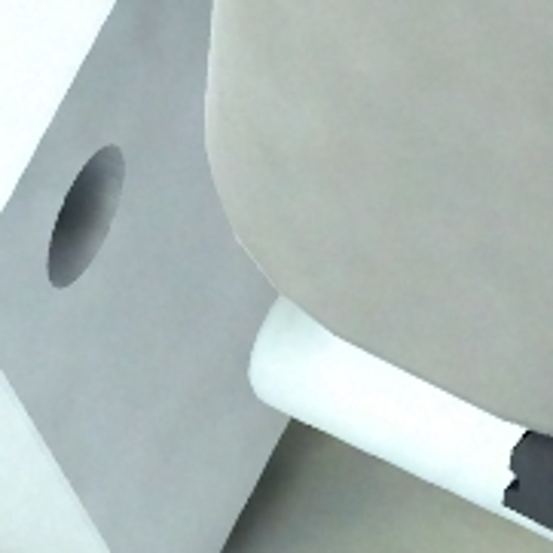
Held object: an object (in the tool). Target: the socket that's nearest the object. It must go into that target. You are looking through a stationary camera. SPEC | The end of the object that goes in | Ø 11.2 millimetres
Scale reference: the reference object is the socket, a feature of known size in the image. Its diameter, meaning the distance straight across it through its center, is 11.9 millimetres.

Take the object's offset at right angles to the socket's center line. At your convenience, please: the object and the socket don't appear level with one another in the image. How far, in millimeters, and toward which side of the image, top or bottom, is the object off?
Toward the bottom, 3 mm
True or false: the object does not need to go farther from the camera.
True
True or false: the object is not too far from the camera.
False
